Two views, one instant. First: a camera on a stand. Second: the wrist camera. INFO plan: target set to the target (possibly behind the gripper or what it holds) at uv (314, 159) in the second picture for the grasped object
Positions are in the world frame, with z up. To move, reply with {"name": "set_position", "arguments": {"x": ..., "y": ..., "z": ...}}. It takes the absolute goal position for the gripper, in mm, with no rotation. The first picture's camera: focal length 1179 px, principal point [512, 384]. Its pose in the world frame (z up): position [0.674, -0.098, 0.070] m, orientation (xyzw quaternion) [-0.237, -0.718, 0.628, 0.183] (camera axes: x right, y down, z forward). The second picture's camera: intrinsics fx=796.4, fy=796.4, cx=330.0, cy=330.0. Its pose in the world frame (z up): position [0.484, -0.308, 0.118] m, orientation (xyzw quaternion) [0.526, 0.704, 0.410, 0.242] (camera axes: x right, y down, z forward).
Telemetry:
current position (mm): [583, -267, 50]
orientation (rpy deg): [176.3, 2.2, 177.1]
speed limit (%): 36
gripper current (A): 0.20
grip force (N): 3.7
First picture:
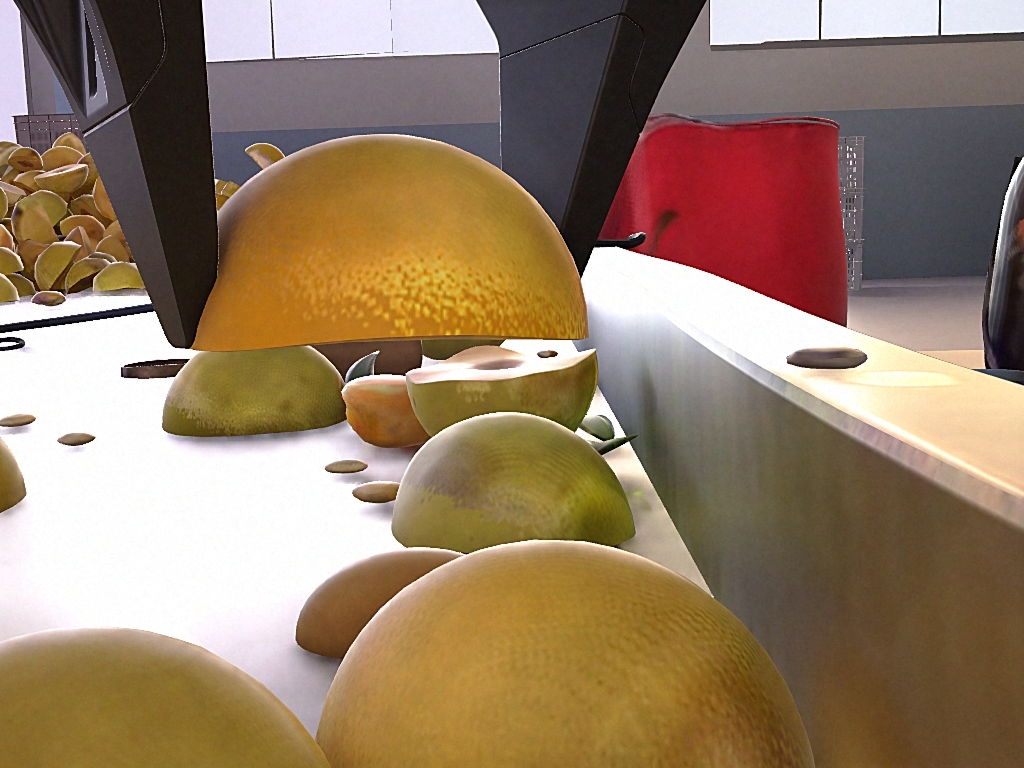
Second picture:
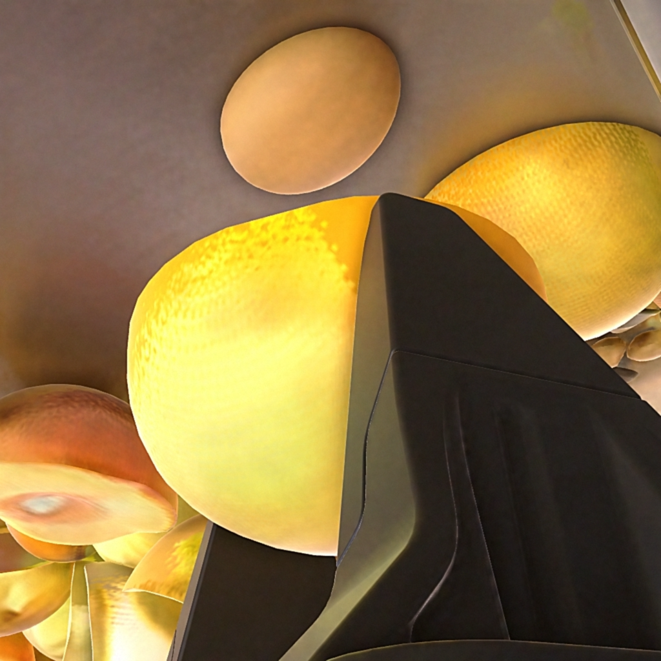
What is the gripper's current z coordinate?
50 mm
